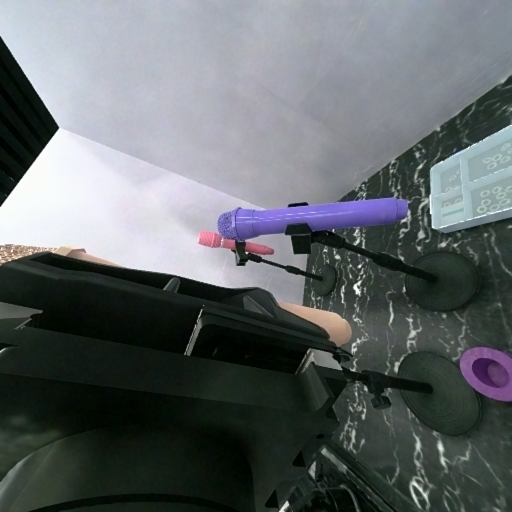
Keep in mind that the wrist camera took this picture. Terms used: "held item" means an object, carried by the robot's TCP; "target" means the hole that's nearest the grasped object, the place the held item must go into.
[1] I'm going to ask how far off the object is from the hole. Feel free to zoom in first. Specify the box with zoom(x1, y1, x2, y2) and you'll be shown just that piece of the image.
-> zoom(212, 212, 512, 512)
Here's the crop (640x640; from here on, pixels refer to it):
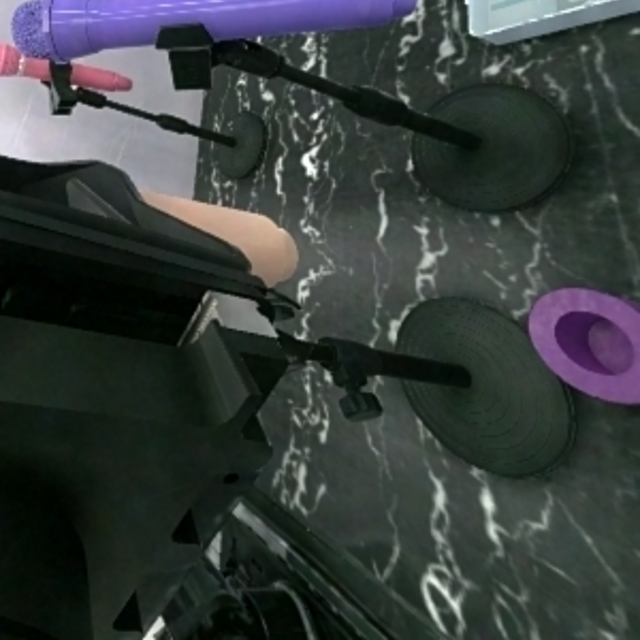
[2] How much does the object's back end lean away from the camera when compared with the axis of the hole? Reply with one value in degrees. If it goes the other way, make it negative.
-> -6
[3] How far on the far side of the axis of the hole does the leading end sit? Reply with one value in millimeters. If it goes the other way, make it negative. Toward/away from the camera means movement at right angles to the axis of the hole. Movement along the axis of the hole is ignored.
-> 0.8
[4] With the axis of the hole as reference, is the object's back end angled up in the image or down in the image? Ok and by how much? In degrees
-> down, 4°
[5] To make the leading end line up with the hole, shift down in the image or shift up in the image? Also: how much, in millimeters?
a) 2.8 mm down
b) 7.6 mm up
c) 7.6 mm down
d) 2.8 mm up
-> c
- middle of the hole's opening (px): (592, 341)
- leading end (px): (277, 253)
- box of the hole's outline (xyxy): [554, 310, 634, 375]
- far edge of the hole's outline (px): (554, 332)
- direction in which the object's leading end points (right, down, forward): [0.89, 0.24, 0.38]
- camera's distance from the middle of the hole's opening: 39.6 cm
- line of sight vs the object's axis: 41°
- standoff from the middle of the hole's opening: 224.0 mm
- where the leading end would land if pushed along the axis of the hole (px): (588, 326)
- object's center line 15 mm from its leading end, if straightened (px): (249, 247)
